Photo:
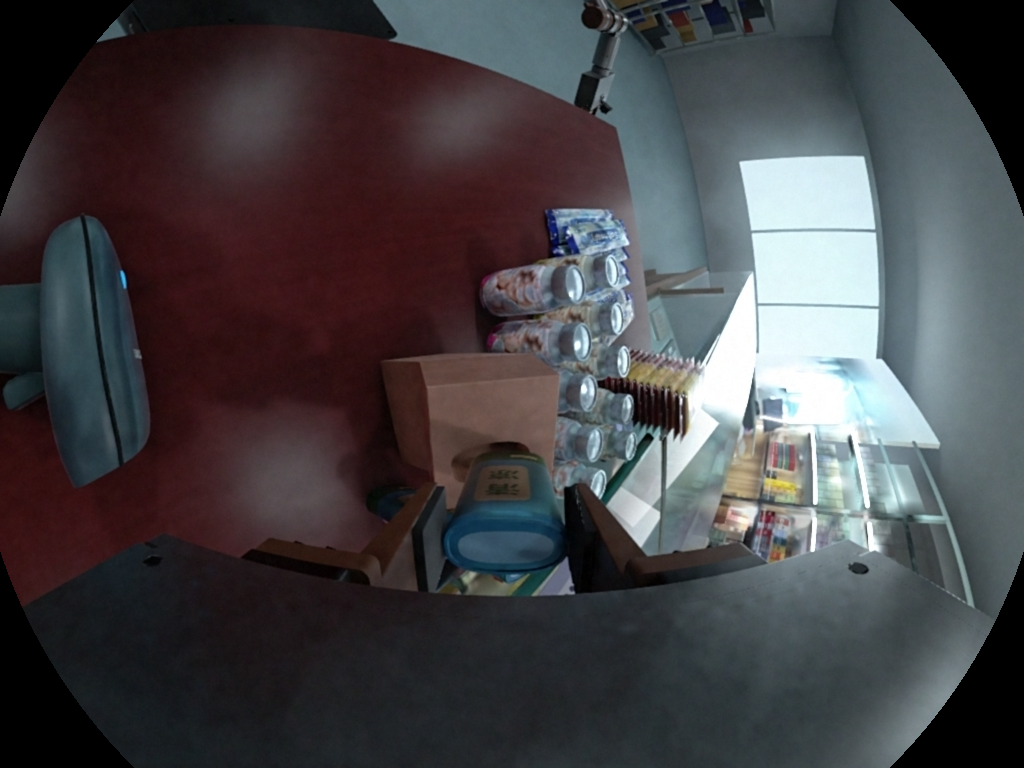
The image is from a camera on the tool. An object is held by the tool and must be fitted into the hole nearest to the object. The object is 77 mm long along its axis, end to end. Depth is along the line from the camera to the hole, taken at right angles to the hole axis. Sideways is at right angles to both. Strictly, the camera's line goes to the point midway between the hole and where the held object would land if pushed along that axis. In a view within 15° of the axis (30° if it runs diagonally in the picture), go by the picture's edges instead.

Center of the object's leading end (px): (508, 470)
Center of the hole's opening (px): (491, 463)
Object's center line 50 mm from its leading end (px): (507, 512)
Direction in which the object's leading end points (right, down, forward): [0.00, -0.10, 1.00]
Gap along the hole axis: 7.5 mm
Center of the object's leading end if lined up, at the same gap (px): (495, 471)
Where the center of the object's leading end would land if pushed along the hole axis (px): (504, 462)
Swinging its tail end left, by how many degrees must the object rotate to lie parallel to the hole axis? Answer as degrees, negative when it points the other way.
-10
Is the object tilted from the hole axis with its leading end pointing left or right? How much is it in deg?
Right, 10°
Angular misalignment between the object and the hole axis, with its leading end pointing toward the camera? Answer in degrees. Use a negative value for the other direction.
-21
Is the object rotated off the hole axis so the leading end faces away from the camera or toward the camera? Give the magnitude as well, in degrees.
Away, 21°
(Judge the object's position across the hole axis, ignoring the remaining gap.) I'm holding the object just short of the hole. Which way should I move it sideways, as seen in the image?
Left.
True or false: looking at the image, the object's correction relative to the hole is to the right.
False
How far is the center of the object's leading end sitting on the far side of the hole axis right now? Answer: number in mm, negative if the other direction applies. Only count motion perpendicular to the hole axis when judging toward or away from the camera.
+3.6
